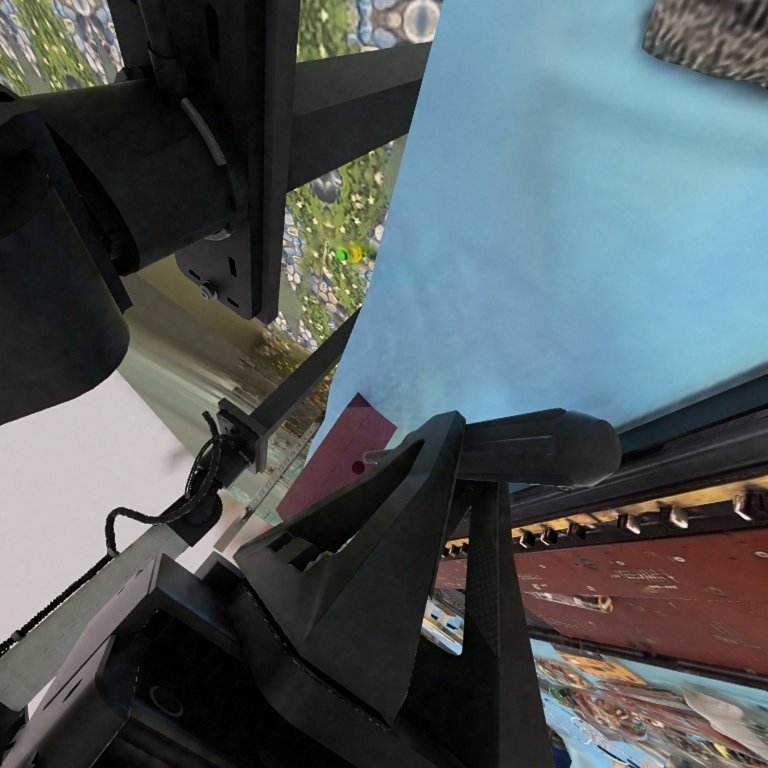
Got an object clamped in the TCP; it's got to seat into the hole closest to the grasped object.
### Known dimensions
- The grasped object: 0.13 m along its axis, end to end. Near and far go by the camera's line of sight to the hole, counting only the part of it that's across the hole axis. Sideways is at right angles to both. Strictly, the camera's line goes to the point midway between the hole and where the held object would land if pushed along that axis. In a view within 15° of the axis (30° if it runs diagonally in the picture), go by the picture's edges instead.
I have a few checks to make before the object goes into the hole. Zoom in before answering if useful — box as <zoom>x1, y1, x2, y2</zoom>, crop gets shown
<zoom>330, 390, 430, 490</zoom>
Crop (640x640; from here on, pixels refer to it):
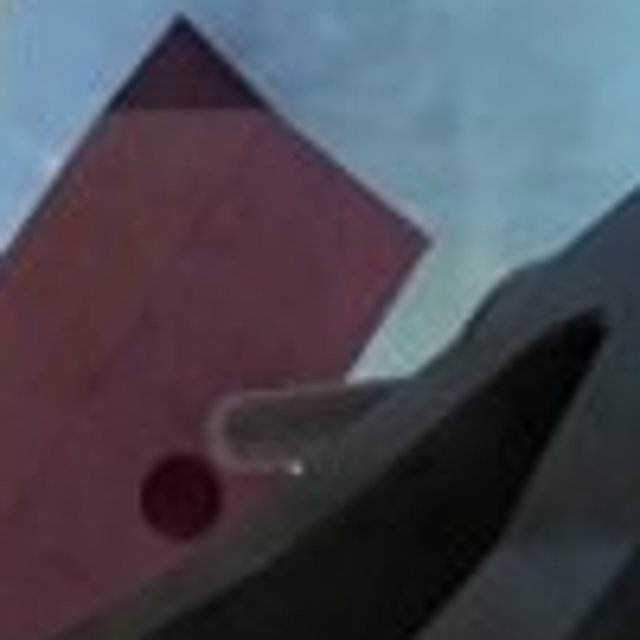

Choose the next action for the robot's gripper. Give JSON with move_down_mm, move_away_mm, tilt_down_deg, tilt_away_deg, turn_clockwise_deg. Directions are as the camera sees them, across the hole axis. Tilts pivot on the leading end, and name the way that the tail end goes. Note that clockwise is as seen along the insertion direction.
{"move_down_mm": 7.0, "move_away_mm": 6.6, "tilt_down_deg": 8, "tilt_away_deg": 2, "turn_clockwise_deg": 0}

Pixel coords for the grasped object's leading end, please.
x=233, y=432

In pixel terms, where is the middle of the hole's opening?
x=182, y=497

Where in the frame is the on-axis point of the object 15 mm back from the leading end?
x=311, y=427

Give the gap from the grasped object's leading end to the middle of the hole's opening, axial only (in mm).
19.8 mm

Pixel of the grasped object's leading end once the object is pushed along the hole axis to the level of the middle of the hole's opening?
x=148, y=405

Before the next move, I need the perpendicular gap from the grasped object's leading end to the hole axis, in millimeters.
9.6 mm
